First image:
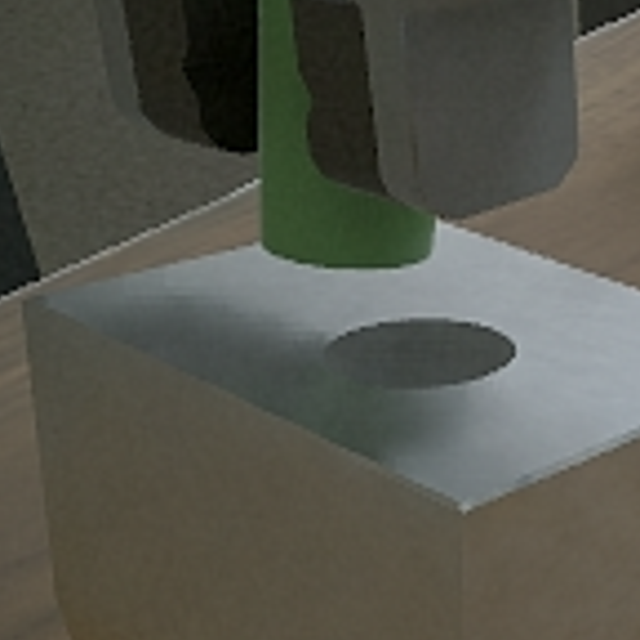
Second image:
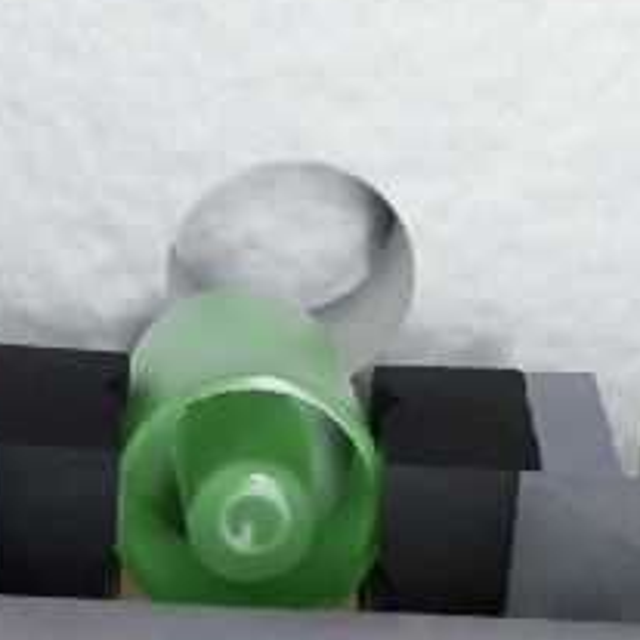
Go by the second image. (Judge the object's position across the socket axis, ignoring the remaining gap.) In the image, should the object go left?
No

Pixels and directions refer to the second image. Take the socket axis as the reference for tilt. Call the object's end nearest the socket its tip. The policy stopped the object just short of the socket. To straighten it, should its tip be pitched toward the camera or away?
Its tip should be pitched toward the camera.

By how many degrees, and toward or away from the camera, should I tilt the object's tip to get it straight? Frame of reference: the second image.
6 degrees, toward the camera.

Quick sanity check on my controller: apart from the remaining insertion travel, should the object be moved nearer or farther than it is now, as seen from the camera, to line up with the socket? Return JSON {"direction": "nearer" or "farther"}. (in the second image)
{"direction": "nearer"}

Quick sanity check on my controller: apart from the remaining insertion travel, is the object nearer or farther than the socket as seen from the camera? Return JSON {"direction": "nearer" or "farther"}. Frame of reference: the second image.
{"direction": "farther"}
